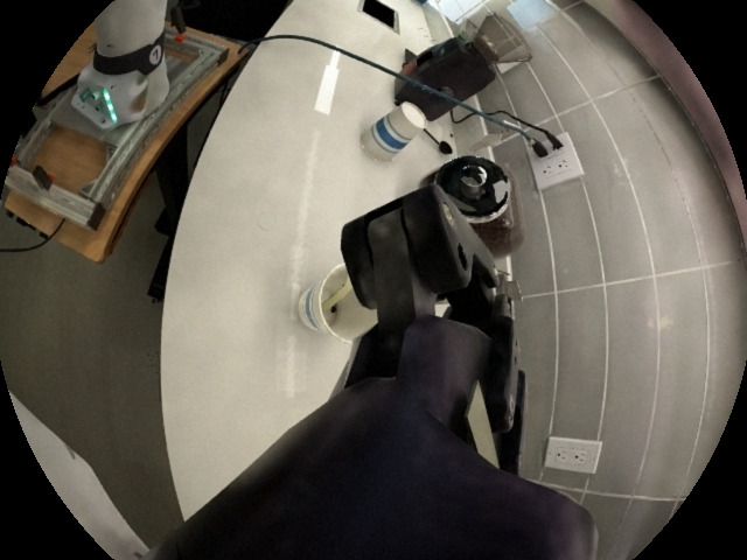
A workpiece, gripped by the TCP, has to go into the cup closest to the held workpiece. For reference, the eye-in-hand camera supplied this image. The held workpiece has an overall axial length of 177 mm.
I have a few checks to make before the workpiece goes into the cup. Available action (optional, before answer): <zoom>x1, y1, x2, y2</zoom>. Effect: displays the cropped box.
<zoom>280, 230, 420, 370</zoom>
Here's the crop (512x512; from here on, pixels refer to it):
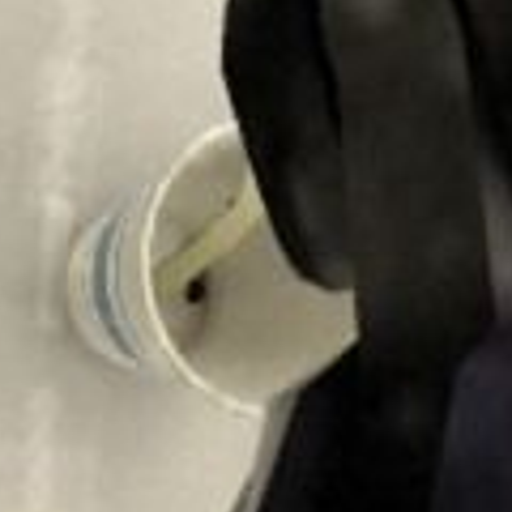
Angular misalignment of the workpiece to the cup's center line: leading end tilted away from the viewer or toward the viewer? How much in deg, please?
Can't tell exactly from this view: somewhere between 12° toward and 31° away. I'd look again from closer, or from another side.
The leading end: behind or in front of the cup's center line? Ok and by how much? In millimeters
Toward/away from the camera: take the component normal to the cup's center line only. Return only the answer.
1 mm in front
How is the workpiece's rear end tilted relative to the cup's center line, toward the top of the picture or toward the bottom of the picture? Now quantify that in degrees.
Unclear from this view: somewhere between 3° up and 40° down. I'd look again from closer, or from another side.
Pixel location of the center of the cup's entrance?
(282, 265)
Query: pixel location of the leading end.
(281, 262)
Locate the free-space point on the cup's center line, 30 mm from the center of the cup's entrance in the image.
(340, 256)
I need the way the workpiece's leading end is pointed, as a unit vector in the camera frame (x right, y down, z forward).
[-0.56, 0.10, 0.82]
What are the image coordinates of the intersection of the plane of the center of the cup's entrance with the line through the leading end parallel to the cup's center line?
(279, 262)
